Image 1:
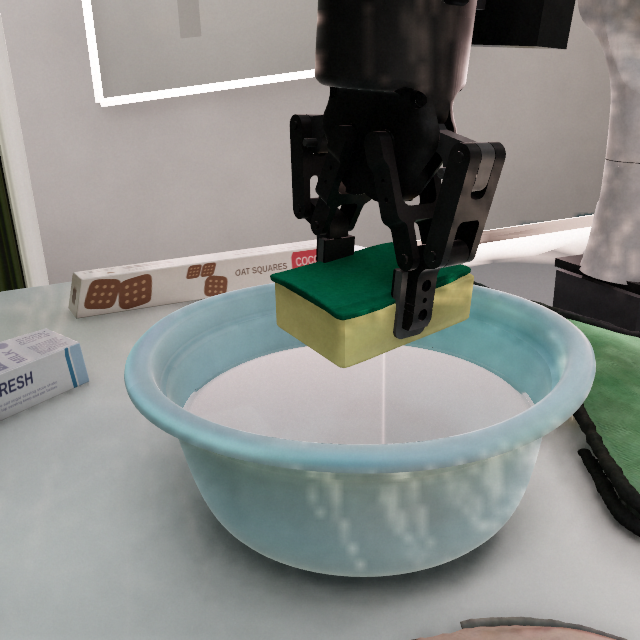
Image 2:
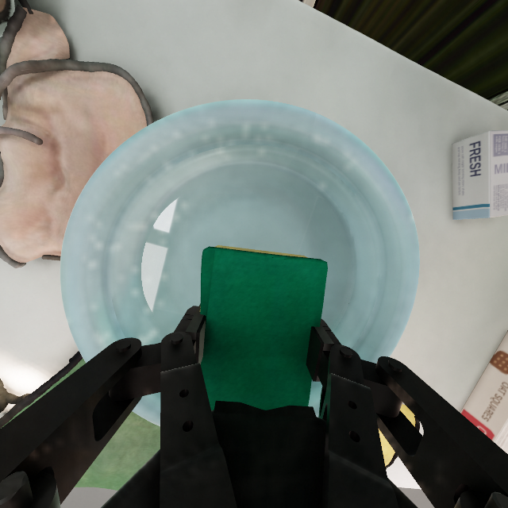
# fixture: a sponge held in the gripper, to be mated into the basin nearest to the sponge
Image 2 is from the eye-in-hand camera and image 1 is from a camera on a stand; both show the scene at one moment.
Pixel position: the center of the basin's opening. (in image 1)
(356, 366)
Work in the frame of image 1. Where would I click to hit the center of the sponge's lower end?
(371, 322)
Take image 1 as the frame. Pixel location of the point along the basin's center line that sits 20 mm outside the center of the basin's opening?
(356, 334)
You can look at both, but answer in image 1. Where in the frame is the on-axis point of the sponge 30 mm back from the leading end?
(373, 274)
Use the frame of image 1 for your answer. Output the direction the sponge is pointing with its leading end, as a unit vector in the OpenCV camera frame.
[0.01, 0.90, 0.44]
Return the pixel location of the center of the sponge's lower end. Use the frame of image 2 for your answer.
(254, 316)
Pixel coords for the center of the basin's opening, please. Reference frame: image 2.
(254, 289)
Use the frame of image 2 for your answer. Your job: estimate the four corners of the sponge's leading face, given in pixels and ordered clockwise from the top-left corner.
(212, 244), (310, 253), (292, 381), (203, 375)
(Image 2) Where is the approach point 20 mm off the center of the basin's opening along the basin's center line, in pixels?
(257, 299)
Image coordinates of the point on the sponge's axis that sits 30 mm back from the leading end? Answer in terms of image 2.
(256, 342)
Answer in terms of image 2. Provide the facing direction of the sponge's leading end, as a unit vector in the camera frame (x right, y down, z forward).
[-0.02, -0.14, 0.99]
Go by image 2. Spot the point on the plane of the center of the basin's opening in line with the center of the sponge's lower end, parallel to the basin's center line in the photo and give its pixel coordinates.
(251, 301)
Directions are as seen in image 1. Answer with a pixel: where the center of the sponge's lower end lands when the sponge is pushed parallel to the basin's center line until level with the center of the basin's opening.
(371, 362)
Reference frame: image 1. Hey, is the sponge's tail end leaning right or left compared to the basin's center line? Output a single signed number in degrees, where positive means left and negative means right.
-1
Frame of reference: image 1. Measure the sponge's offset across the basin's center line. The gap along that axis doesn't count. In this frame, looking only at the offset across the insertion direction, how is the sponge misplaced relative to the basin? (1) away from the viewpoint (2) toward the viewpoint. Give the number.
1
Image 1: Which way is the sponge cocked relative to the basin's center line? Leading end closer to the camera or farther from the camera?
Farther
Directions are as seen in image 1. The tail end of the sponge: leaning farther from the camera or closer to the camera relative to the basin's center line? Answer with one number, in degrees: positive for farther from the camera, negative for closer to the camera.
-6
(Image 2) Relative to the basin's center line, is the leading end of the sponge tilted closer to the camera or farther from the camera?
Farther
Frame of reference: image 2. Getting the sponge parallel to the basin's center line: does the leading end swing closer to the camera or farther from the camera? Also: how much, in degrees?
Closer, 5°
